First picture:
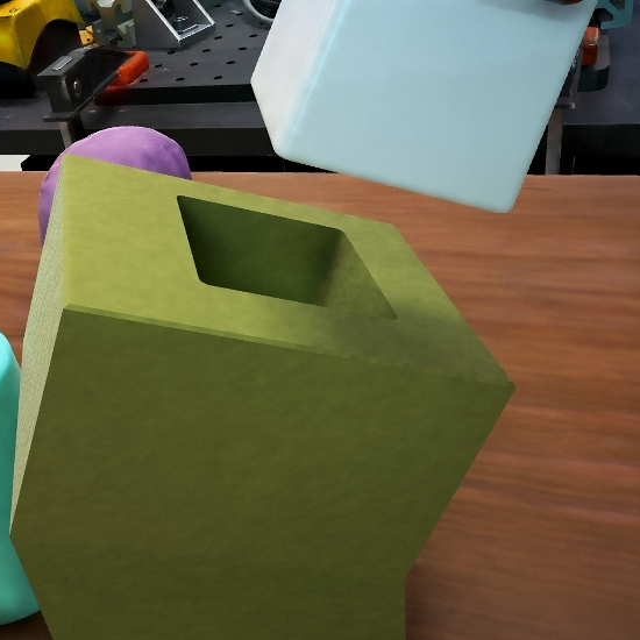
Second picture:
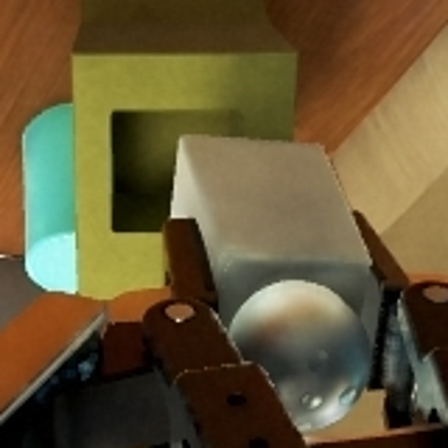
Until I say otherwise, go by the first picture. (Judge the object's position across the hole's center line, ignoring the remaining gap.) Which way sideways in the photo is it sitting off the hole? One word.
right
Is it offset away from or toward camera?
Toward
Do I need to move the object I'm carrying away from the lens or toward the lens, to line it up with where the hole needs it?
I need to move it away from the lens.
